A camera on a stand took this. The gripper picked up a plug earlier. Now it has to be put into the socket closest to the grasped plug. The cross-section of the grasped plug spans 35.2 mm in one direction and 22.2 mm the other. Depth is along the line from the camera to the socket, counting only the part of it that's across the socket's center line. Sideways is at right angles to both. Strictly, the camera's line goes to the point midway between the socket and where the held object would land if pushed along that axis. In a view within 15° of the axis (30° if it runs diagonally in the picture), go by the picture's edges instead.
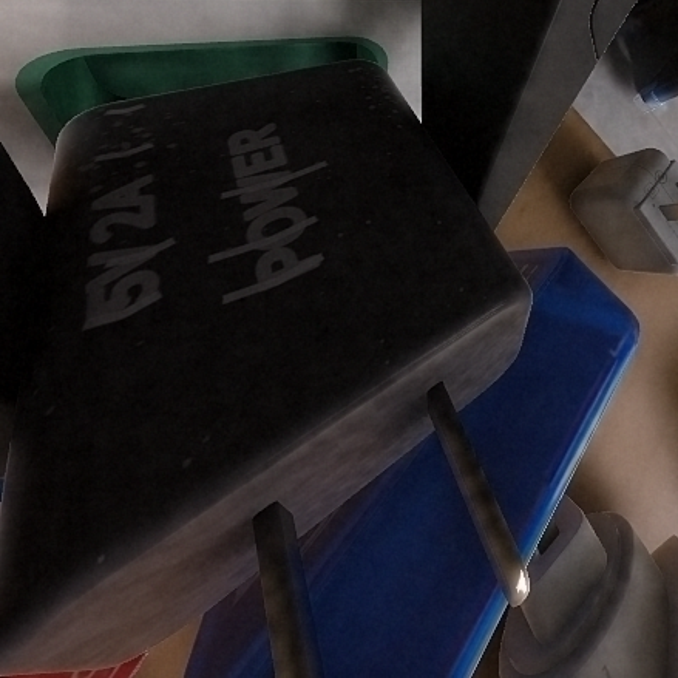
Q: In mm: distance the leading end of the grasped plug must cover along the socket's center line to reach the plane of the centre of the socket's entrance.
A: 7.2 mm
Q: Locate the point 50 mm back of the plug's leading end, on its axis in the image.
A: (380, 506)
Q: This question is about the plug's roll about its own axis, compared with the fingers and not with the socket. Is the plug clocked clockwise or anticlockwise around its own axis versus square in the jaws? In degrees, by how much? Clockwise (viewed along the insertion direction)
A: anticlockwise, 5°
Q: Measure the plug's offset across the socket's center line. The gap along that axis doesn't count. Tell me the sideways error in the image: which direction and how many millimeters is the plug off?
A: Right, 1.6 mm
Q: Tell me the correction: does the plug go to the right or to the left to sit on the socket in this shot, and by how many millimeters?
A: To the left, 1.6 millimeters
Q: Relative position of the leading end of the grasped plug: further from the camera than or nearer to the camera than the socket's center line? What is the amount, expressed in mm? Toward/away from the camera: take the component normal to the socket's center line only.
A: nearer, 1.0 mm
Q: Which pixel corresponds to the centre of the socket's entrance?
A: (249, 105)
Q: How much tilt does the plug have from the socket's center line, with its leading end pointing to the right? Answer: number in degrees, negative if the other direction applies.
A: -4
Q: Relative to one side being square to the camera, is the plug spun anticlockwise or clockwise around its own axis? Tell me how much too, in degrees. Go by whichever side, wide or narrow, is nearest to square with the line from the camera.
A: anticlockwise, 1°
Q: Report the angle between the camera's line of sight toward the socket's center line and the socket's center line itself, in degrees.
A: 45°
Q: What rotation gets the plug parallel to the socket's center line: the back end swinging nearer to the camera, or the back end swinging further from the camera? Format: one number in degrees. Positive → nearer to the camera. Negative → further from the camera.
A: -8
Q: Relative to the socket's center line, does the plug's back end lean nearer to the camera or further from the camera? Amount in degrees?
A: nearer, 8°
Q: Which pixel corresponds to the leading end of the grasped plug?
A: (266, 133)
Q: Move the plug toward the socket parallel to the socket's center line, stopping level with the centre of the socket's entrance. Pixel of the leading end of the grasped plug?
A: (261, 100)
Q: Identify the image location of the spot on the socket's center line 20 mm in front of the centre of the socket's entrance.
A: (262, 210)
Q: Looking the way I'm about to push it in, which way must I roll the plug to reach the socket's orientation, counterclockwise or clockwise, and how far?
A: Clockwise, 5°.
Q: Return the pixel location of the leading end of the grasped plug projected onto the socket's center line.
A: (253, 139)
